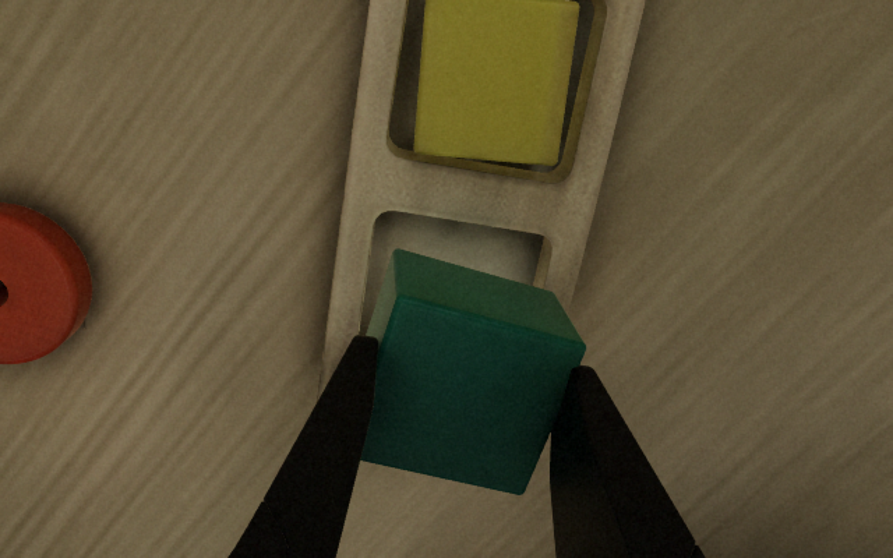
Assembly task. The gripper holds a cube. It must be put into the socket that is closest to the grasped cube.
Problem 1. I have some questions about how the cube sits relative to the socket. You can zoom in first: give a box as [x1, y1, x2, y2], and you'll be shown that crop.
[250, 110, 640, 500]
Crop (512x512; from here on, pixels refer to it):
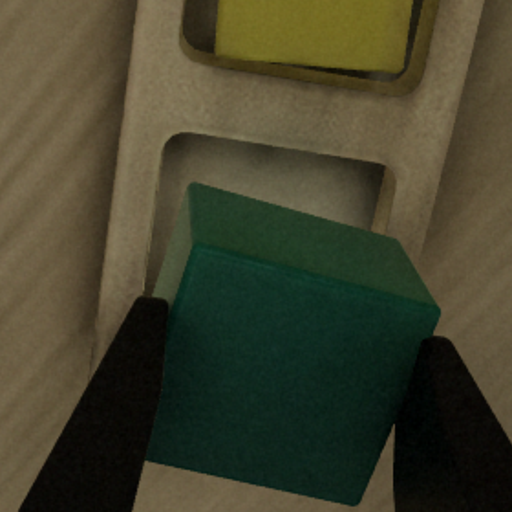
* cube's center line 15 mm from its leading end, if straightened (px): (267, 346)
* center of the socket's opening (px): (263, 256)
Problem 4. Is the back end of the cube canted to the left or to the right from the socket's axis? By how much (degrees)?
4 degrees right
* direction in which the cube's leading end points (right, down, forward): [-0.09, -0.36, 0.93]
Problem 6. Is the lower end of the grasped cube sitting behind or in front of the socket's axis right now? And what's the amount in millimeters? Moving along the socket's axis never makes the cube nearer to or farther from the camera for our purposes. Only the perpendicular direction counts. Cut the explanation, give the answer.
0 mm
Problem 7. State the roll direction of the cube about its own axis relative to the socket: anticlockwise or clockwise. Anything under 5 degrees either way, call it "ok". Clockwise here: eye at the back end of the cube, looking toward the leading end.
clockwise
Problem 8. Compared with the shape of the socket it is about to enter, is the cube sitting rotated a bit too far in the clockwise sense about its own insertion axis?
Yes
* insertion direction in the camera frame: [-0.03, -0.33, 0.94]
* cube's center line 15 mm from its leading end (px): (274, 350)
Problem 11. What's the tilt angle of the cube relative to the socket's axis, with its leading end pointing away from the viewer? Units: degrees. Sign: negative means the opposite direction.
-2
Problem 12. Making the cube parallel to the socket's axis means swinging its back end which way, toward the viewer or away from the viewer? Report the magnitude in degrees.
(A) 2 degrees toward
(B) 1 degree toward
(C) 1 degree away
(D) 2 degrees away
A
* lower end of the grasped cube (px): (263, 302)
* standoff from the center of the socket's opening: 19 mm
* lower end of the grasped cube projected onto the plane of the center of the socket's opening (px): (259, 256)
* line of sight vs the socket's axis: 21 degrees
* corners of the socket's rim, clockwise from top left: (164, 127), (401, 166), (353, 374), (133, 342)
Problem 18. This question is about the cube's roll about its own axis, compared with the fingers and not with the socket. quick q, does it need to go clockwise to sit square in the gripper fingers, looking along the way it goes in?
no
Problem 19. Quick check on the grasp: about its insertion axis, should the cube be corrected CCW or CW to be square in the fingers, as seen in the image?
CCW
